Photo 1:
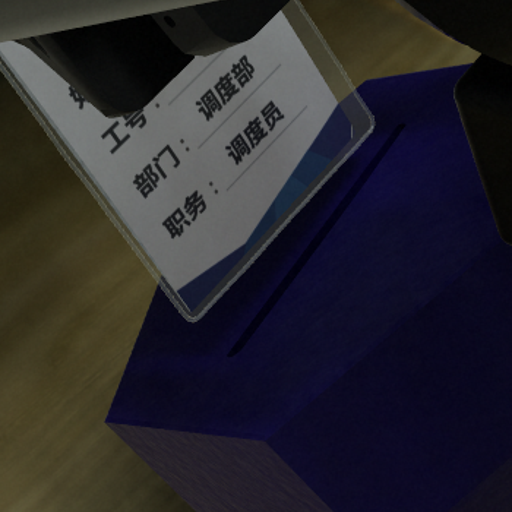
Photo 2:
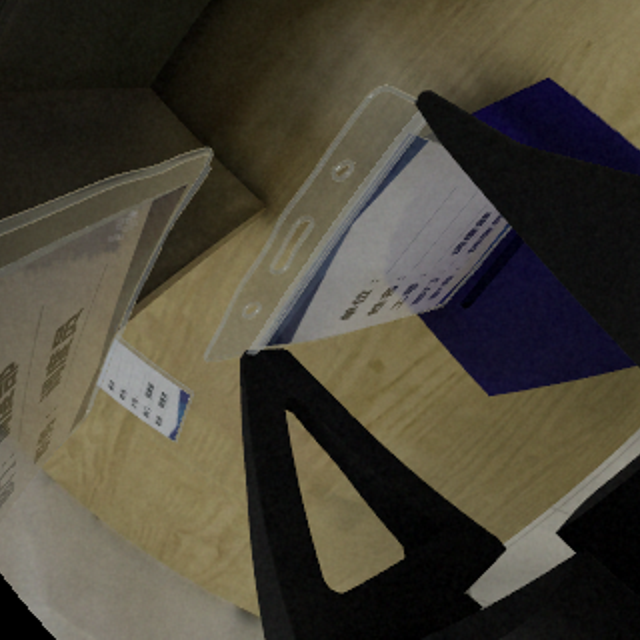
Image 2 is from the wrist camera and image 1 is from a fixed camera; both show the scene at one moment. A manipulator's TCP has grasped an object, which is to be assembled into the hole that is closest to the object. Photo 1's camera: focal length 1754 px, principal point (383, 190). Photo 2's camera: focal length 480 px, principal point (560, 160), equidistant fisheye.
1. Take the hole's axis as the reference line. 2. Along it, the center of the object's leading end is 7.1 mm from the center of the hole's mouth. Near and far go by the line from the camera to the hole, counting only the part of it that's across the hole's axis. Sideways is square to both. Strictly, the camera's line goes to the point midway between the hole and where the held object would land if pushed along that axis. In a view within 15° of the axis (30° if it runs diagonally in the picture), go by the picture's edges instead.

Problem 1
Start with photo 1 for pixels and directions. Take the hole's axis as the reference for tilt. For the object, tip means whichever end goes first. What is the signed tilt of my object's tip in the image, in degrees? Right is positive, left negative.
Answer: -7°
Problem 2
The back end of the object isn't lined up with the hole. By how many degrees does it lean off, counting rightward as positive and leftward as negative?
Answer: +7°
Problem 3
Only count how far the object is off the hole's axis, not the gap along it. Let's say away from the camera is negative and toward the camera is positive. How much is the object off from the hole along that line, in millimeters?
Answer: -2.1 mm
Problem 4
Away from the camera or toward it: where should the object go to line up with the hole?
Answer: Toward it
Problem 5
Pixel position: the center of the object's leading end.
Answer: (289, 223)
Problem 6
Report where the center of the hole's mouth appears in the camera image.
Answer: (321, 235)
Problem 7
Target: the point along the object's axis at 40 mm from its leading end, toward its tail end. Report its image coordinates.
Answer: (202, 96)
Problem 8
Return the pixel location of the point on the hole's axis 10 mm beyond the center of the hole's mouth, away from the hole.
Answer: (296, 207)
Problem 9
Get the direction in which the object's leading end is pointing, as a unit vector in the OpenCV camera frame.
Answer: [0.49, 0.76, 0.43]
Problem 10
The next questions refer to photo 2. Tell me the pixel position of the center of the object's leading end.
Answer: (498, 242)
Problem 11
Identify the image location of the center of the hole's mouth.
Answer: (516, 243)
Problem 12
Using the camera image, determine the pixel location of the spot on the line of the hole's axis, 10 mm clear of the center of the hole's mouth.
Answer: (505, 244)
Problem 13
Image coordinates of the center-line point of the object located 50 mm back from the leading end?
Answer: (440, 244)
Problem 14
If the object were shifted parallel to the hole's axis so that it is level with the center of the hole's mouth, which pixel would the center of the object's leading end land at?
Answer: (506, 242)
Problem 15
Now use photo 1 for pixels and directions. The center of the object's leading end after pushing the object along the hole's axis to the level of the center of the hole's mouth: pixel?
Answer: (306, 243)
